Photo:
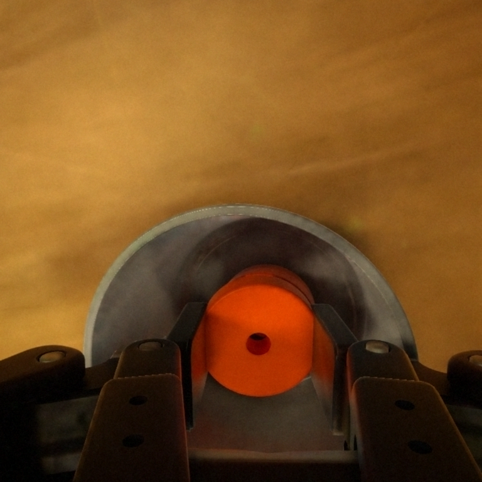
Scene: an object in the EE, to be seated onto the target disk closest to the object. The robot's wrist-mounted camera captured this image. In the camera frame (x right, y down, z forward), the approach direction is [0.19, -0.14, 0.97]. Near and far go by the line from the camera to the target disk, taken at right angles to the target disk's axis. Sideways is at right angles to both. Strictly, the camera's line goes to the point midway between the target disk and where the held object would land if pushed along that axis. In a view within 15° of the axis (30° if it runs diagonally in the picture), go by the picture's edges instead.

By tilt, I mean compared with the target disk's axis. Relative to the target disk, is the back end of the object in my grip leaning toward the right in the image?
Yes
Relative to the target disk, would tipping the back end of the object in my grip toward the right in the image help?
No
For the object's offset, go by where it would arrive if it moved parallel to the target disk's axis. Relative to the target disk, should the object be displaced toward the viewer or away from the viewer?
Away from the viewer
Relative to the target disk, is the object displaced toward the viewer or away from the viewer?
Toward the viewer
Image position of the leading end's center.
(258, 328)
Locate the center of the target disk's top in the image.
(261, 326)
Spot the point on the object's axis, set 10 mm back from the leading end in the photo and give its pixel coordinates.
(259, 343)
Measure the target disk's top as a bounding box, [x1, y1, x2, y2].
[210, 273, 316, 377]
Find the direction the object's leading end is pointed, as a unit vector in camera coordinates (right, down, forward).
[0.02, -0.22, 0.97]
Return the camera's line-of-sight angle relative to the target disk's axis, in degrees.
21 deg
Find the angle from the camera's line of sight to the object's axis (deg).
25 deg
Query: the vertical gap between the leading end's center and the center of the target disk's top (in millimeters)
6.3 mm
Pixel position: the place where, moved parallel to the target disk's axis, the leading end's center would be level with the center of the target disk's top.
(261, 322)
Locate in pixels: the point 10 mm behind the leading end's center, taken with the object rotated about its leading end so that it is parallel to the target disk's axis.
(253, 340)
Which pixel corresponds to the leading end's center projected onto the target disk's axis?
(259, 333)
